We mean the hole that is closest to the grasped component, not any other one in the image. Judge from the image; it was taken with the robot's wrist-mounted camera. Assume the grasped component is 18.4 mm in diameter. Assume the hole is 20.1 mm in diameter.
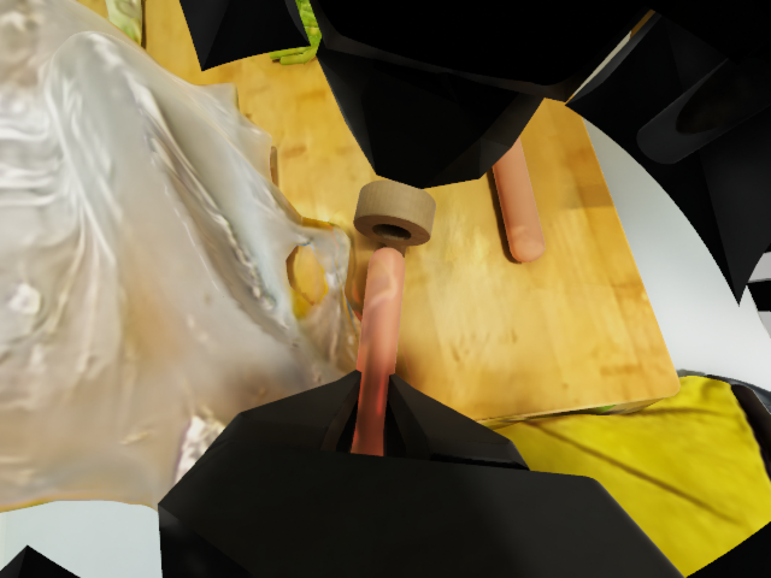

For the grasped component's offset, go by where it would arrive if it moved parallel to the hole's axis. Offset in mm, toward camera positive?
-2.9 mm
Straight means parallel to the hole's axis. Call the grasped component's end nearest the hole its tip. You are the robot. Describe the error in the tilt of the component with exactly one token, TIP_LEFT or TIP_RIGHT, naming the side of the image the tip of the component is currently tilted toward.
TIP_LEFT
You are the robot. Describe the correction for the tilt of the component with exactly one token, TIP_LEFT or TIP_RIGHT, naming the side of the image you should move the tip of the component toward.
TIP_RIGHT
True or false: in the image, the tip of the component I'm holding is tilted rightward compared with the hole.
False
